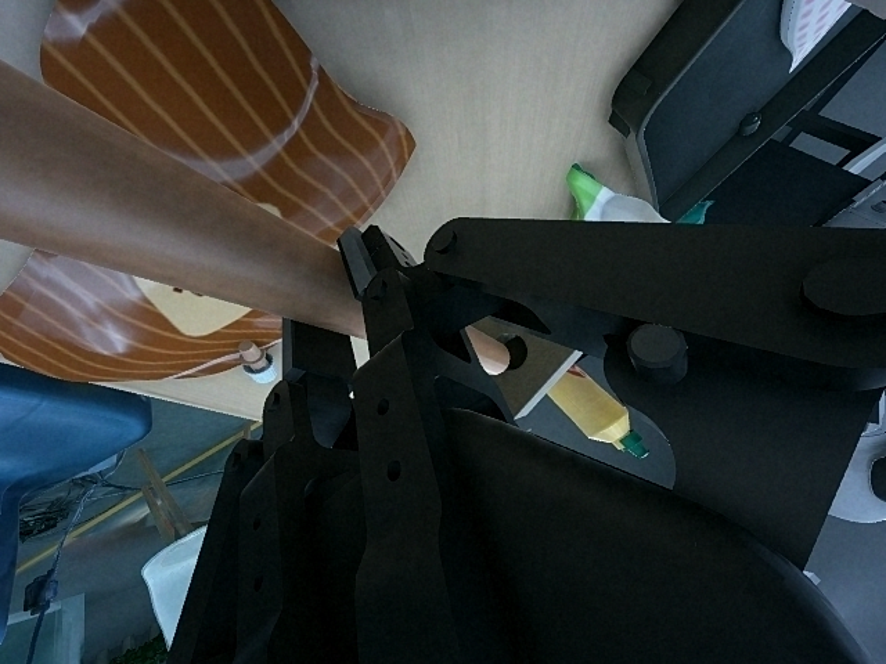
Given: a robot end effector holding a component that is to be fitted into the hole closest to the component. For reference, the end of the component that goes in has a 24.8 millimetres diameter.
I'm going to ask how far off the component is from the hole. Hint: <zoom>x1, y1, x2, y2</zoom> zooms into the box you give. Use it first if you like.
<zoom>440, 270, 580, 410</zoom>
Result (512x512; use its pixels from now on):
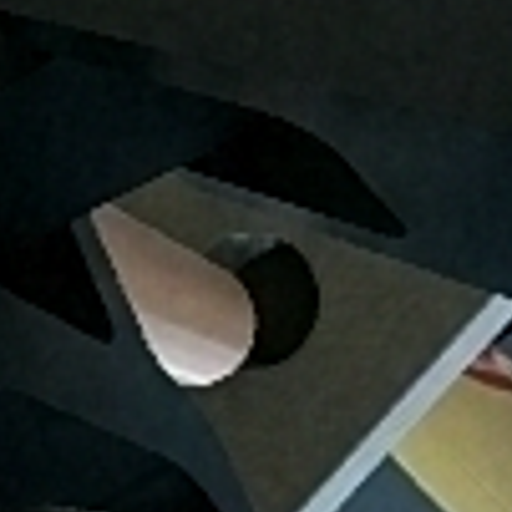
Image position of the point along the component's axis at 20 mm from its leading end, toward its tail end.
[159, 308]
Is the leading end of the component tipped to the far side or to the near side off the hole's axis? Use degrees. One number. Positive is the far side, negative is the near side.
-1
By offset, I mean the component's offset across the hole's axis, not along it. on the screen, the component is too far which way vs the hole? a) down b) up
a
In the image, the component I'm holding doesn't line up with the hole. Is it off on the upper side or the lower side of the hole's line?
lower
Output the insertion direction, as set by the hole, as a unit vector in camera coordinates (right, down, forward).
[0.52, 0.13, 0.84]
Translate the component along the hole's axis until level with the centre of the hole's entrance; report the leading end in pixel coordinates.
[237, 331]
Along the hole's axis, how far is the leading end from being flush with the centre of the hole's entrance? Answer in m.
Unclear at this size: roughly 0.0150 to 0.0400 m. A closer look would help.
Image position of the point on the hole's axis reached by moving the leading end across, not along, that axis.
[212, 291]
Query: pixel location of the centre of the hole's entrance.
[250, 300]
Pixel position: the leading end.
[198, 325]
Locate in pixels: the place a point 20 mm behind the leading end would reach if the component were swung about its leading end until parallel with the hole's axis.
[158, 318]
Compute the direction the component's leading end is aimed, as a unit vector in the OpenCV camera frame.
[0.51, 0.23, 0.83]
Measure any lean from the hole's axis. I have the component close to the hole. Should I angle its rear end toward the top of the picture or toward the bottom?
Bottom
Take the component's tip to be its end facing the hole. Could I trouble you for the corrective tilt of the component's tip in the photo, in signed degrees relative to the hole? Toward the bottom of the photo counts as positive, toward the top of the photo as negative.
-5°
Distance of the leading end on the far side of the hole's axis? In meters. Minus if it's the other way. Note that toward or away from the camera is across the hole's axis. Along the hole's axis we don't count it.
0.0017
